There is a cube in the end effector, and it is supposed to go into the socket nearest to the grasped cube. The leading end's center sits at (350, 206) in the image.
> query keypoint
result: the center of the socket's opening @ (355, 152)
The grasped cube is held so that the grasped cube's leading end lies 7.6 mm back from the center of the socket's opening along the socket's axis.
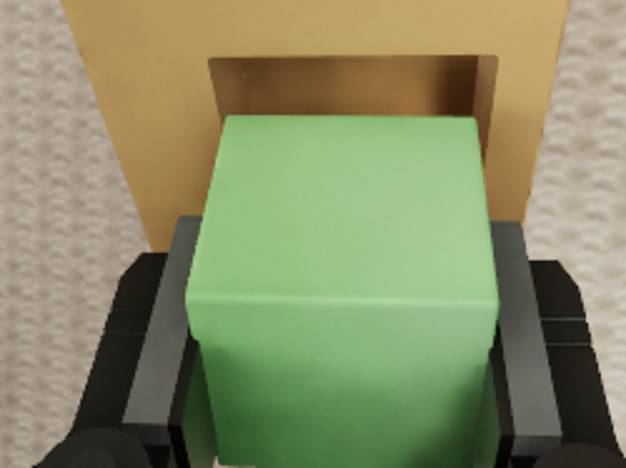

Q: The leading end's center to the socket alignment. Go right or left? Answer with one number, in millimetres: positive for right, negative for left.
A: +0.3
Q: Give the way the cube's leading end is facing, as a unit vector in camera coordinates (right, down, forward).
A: [0.06, -0.67, 0.74]
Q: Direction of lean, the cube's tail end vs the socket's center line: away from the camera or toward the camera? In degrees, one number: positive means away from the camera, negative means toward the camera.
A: -10
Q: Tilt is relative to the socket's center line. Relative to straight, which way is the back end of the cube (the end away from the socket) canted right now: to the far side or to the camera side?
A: Camera side
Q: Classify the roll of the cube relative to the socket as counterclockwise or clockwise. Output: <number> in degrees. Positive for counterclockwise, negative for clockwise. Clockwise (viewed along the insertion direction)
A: -1
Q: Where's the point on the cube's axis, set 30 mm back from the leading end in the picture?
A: (343, 358)
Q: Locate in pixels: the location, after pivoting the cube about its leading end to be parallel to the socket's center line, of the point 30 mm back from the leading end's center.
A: (344, 380)
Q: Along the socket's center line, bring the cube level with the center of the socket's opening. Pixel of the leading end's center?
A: (352, 169)
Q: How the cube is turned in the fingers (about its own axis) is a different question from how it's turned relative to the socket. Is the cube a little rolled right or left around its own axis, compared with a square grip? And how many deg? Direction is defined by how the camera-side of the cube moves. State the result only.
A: Left, 1°
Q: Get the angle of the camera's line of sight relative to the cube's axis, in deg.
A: 42°
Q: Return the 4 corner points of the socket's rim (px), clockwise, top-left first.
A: (206, 57), (499, 54), (475, 230), (243, 228)
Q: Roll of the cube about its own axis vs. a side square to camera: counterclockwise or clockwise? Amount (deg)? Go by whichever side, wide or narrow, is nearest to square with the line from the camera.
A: Counterclockwise, 2°
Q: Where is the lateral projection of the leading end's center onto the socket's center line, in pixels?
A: (353, 190)
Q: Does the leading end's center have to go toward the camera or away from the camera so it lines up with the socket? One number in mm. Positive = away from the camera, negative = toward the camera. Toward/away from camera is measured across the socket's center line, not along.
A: -4.1
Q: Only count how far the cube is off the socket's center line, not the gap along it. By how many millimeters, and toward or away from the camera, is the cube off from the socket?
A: 4.1 mm away from the camera.
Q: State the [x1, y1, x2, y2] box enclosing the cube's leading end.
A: [225, 112, 476, 286]
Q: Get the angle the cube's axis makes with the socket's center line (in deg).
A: 10°
